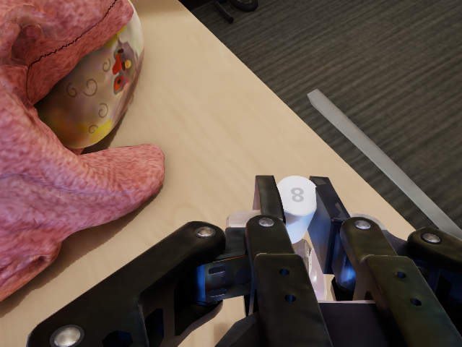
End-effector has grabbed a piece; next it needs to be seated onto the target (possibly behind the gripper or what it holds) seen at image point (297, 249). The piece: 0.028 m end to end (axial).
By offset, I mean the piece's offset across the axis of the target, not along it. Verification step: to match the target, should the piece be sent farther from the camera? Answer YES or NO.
YES
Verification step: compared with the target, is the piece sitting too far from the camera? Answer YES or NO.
NO
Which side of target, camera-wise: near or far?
Near.
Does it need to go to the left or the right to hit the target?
right
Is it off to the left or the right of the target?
left
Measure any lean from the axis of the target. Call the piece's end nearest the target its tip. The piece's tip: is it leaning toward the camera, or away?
away
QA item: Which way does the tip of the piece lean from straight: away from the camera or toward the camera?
The tip leans 5° away from the camera.
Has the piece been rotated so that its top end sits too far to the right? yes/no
yes
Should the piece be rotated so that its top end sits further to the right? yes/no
no
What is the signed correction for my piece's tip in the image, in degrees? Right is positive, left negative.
12°
